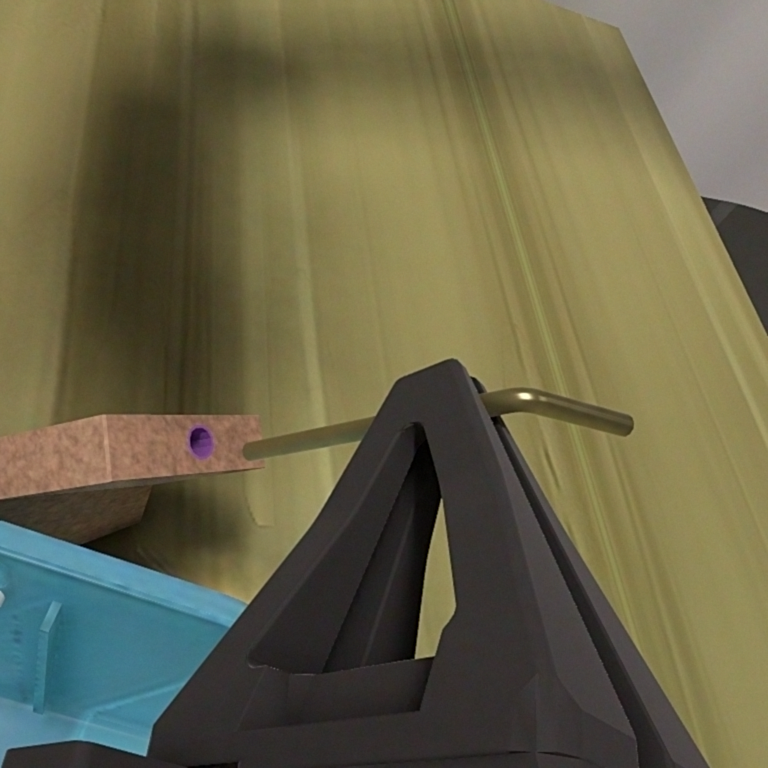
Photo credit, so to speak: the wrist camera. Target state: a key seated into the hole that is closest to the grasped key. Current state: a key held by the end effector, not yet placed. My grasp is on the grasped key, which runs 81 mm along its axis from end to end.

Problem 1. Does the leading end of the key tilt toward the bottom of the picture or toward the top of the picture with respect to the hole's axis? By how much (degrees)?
Down, 1°

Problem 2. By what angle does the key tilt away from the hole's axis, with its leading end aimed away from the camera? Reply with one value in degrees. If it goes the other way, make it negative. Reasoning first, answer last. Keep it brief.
If it were straight, the key would be seen about 50° from end-on
It's seen about 43° from end-on
Its rear end leans 50 - 43 = 7° nearer to the camera, so its leading end points further from the camera
Final answer: +7

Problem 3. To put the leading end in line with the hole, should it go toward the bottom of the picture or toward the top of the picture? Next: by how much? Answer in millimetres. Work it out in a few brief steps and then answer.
Leading end at (249, 451), hole at (200, 442)
Gap along the axis ≈ 13.9 mm
Pushed straight in, it lands at (204, 459)
Its miss has a component of 17.5 px toward the bottom of the picture
Scale that way ≈ 4.22 px/mm
Offset = 17.5 / 4.22 = 4.1 mm
Final answer: Up, 4.1 mm

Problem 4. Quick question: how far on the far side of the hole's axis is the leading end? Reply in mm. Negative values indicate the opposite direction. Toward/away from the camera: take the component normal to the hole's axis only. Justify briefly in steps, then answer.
Leading end at (249, 451), hole at (200, 442)
Gap along the axis ≈ 13.9 mm
Pushed straight in, it lands at (204, 459)
Its miss has a component of 1.1 px further from the camera
Scale that way ≈ 2.96 px/mm
Offset = 1.1 / 2.96 = 0.4 mm
Final answer: +0.4
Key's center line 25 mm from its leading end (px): (330, 436)
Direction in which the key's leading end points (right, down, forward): [-0.78, 0.18, 0.60]
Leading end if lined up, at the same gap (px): (245, 434)
